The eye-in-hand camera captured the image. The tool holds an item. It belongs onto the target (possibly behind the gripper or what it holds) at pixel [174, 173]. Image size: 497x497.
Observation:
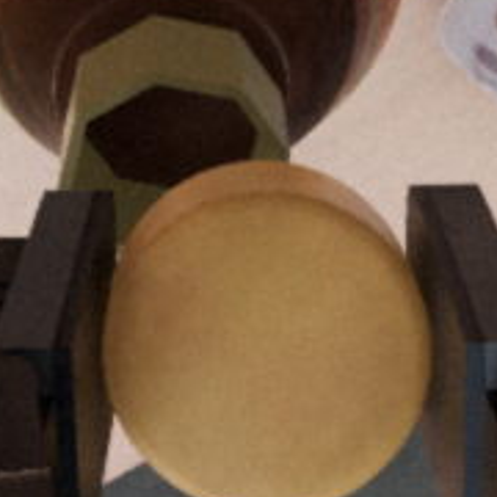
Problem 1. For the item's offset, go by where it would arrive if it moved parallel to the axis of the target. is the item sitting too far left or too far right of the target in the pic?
too far right
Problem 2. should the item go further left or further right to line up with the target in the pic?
further left
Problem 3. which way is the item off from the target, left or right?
right
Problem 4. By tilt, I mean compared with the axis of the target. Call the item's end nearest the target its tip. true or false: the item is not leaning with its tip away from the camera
false
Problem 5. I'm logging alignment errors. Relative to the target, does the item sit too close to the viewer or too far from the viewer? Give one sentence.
It sits too far from the viewer.
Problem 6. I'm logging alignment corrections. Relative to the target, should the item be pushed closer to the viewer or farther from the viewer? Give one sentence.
It should be pushed closer to the viewer.
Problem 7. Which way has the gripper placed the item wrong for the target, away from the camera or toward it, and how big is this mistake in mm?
Away from the camera, 6.4 mm.
